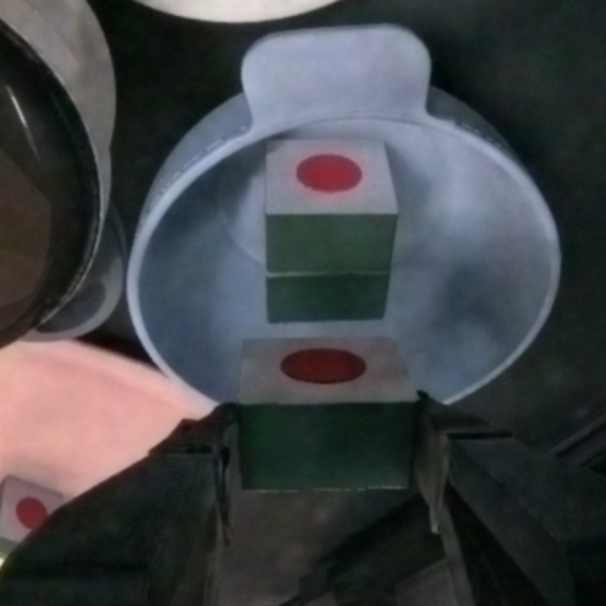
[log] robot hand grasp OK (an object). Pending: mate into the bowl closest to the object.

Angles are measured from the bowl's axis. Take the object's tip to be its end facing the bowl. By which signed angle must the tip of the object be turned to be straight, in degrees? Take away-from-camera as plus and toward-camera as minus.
-27°
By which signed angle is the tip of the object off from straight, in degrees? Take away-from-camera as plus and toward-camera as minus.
+27°
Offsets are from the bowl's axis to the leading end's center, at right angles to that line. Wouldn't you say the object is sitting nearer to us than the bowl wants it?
Yes
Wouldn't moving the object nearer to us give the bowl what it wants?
No
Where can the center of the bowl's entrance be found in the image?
x=350, y=306
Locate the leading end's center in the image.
x=318, y=375
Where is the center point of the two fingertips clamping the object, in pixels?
x=323, y=408
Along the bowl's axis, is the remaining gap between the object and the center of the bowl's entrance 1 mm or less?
No
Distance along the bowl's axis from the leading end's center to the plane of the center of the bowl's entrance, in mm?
23.4 mm
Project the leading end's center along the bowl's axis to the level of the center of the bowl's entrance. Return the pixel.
x=311, y=307
